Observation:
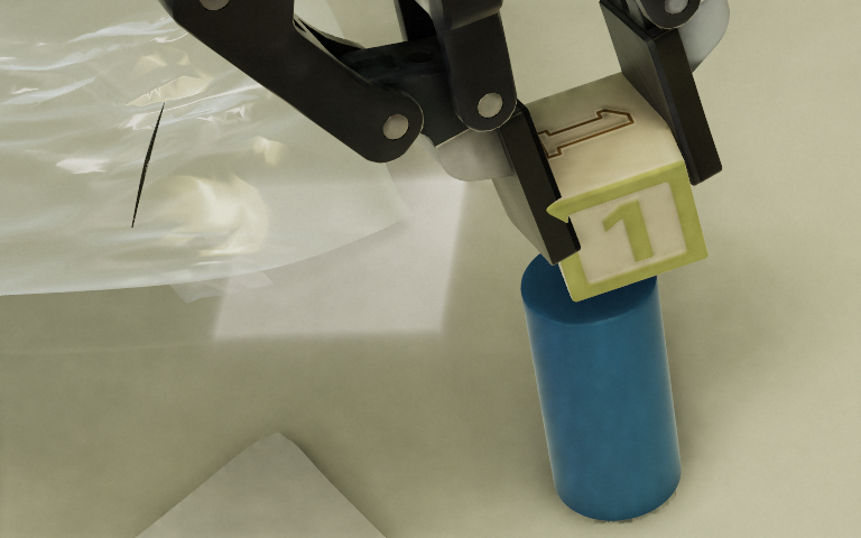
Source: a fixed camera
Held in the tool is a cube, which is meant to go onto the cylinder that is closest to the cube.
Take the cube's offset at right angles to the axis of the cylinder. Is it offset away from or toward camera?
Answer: Away
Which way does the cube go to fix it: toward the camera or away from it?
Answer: Toward the camera, 1.2 mm.
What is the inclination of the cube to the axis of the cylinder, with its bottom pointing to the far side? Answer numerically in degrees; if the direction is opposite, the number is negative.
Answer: 7.3
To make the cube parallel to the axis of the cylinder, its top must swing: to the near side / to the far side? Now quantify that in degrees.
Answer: 7.3° to the far side
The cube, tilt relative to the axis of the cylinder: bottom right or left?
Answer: Right
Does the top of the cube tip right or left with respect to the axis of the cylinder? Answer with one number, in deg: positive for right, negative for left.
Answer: -5.8
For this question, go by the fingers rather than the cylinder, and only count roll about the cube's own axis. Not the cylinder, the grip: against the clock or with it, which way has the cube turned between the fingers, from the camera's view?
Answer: with
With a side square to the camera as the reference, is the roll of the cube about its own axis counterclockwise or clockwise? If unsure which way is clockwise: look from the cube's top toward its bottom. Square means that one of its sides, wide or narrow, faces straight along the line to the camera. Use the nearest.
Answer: Counterclockwise
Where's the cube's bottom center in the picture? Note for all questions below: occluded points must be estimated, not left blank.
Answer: (621, 231)
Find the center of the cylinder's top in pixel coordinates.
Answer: (587, 278)
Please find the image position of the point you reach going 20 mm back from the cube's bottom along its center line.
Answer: (602, 166)
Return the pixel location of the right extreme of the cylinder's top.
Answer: (656, 268)
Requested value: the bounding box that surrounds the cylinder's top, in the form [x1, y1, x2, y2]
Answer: [520, 234, 656, 323]
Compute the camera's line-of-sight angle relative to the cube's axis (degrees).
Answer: 43.1
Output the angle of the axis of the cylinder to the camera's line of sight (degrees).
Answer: 49.3
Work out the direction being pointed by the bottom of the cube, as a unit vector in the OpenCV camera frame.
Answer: [0.24, 0.65, 0.72]
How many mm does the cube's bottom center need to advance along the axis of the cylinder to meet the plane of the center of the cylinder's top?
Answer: 10.3 mm
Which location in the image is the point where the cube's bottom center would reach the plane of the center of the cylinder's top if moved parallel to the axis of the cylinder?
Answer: (626, 269)
